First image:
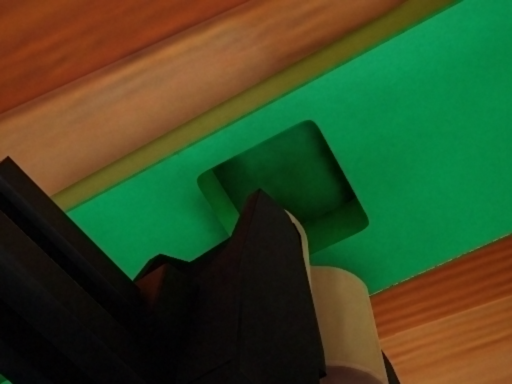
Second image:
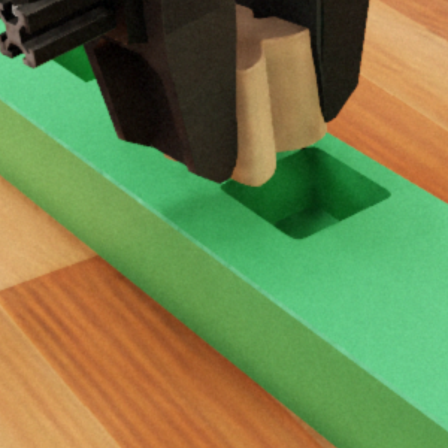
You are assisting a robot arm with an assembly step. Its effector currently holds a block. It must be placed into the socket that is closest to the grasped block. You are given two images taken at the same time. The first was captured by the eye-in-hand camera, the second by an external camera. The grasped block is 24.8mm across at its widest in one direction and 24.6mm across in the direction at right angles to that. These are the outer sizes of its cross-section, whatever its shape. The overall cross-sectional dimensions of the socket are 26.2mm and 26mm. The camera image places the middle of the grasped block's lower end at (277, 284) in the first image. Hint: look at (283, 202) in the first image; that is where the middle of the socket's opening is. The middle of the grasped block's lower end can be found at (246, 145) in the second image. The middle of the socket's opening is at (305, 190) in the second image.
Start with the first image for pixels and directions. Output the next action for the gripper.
Tilt the block's tail end 4° closer to the camera, pivoting on its leading end. Twist it 14° clockwise, as seen from its tail end. Move the block 2 mm right and 12 mm closer to the camera. Then push it straight in.
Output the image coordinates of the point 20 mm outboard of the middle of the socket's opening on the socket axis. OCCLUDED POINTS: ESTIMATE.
(287, 251)
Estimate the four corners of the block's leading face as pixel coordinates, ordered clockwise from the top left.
(183, 279), (282, 201), (370, 288), (272, 355)
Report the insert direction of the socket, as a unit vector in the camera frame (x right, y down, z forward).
[0.02, -0.39, 0.92]
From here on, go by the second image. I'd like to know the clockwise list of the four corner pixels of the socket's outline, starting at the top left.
(216, 186), (313, 144), (396, 195), (296, 241)
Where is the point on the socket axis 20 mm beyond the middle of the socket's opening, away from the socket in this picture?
(304, 105)
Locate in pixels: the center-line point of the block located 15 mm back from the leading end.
(238, 79)
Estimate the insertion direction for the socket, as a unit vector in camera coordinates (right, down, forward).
[0.03, 0.86, 0.50]
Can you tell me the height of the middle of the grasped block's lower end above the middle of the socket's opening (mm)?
11 mm
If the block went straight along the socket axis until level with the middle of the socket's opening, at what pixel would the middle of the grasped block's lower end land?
(248, 193)
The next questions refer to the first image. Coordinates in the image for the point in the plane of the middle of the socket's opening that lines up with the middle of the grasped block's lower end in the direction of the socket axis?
(276, 254)
